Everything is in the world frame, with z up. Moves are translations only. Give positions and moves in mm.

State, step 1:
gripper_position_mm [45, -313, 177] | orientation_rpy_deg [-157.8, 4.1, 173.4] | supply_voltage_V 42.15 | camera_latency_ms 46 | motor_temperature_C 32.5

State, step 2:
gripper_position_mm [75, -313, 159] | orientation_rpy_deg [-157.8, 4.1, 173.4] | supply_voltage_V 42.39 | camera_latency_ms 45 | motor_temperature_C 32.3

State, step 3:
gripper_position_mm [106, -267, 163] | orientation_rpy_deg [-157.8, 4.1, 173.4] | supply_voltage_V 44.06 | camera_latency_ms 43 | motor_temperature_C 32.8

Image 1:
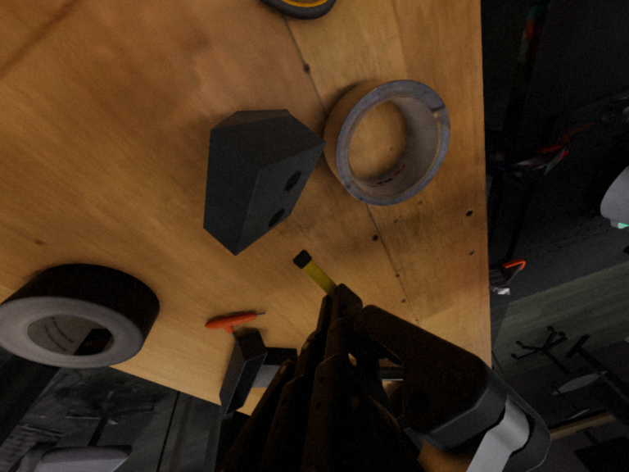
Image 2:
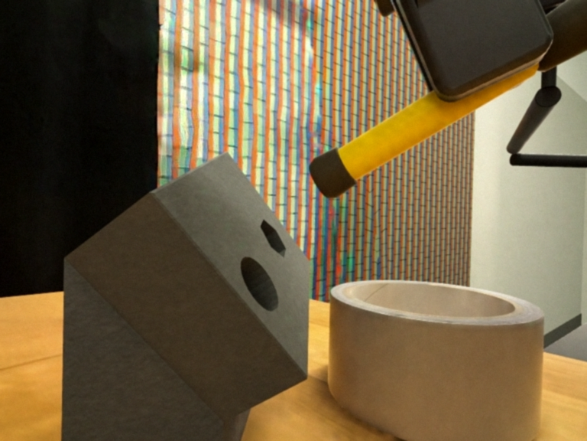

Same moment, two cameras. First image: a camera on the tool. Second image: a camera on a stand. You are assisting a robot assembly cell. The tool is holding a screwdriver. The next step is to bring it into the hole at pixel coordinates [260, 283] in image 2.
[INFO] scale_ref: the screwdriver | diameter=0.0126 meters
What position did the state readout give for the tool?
[106, -267, 163]
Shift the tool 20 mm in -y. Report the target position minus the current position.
[0, -20, 0]
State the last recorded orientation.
[-157.8, 4.1, 173.4]
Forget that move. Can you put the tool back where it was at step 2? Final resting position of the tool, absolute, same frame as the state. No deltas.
[75, -313, 159]
